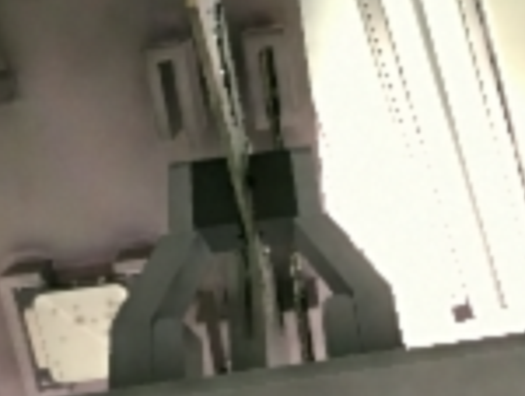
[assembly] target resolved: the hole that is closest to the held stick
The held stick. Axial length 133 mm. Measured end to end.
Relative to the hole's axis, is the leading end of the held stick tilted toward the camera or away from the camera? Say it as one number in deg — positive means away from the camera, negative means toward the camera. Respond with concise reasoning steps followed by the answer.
If it were straight, the held stick would be seen about 28° from end-on
It's seen about 21° from end-on
Its back end leans 28 - 21 = 7° toward the camera, so its leading end points away from the camera
Final answer: +7
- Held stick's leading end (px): (267, 277)
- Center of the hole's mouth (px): (244, 292)
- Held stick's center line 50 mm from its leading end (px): (252, 208)
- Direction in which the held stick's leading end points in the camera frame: [0.04, 0.57, 0.82]
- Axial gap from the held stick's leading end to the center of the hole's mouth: 5.2 mm
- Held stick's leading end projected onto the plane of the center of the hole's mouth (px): (269, 284)
